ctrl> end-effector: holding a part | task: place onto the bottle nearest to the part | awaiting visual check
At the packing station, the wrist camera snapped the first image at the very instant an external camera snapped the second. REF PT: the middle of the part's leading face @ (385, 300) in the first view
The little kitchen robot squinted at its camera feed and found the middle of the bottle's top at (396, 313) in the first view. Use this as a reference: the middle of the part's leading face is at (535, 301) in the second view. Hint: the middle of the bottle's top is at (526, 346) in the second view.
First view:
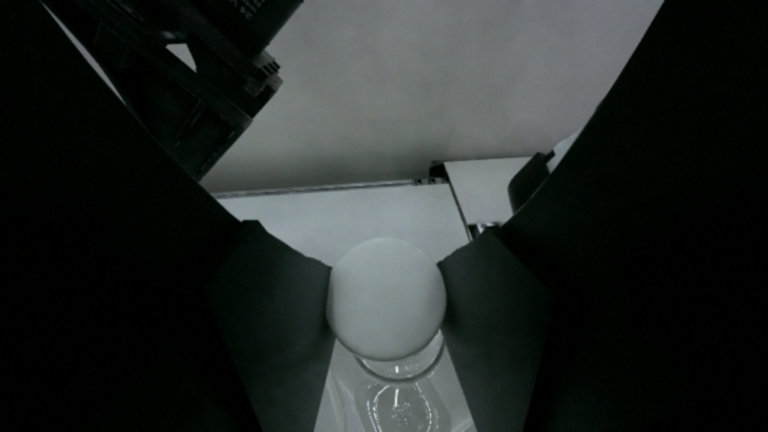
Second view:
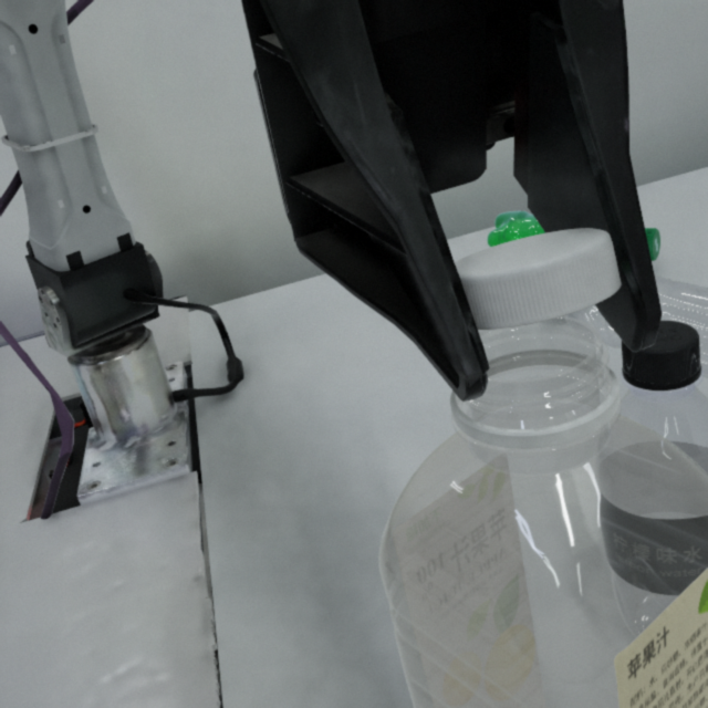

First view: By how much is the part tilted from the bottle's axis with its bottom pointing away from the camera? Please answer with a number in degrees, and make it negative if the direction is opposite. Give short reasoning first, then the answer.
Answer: If it were straight, the part would be seen about 27° from end-on
It's seen about 15° from end-on
Its rear end leans 27 - 15 = 12° closer to the camera, so its bottom points farther from the camera
Final answer: 12
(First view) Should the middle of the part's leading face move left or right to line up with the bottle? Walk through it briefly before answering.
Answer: Bottom at (385, 300), bottle at (396, 313)
Gap along the axis ≈ 10.7 mm
Pushed straight on, it lands at (387, 314)
Its miss has a component of 9.2 px left
Scale that way ≈ 2.61 px/mm
Offset = 9.2 / 2.61 = 3.5 mm
Final answer: Right
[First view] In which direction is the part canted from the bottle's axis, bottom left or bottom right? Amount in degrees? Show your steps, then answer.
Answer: Bottom at (385, 300)
10 mm back along its center line: (384, 292)
If it were straight, that would be at (383, 286)
The difference has a component of 0.6 px right
At about 3.1 px/mm, that's 0.6 / 3.1 = 0.2 mm
Its rear end leans asin(0.2 / 10) = 1° that way, so its bottom points left
Final answer: Left, 1 deg
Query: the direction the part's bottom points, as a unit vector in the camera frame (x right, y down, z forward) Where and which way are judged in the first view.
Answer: [0.02, 0.55, 0.83]
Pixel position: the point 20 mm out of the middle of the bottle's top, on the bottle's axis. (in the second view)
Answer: (516, 269)
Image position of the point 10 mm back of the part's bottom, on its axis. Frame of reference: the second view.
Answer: (525, 260)
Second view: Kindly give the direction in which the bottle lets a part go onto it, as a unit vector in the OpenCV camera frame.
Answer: [0.21, 0.88, 0.43]
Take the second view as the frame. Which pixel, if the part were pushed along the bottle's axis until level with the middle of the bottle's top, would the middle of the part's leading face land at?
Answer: (540, 341)
